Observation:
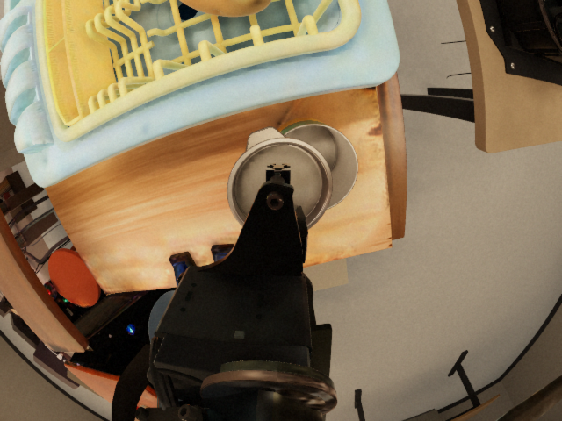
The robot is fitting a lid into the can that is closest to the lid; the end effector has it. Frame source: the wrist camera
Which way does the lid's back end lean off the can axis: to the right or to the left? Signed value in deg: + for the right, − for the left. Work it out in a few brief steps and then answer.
Leading end at (279, 187)
10 mm back along its center line: (282, 193)
If it were straight, that would be at (279, 193)
The difference has a component of 3.0 px to the right
At about 1.78 px/mm, that's 3.0 / 1.78 = 1.7 mm
Its back end leans asin(1.7 / 10) = 10° that way, so its leading end points to the left
=> 10

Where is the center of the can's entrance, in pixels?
(313, 170)

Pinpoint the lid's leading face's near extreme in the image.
(266, 144)

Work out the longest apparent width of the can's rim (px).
89

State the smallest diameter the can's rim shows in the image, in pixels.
84

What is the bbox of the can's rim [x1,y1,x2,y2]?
[268, 125, 356, 211]

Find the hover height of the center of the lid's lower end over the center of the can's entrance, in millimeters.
11.8

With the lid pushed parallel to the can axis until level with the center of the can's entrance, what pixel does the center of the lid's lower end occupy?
(278, 180)
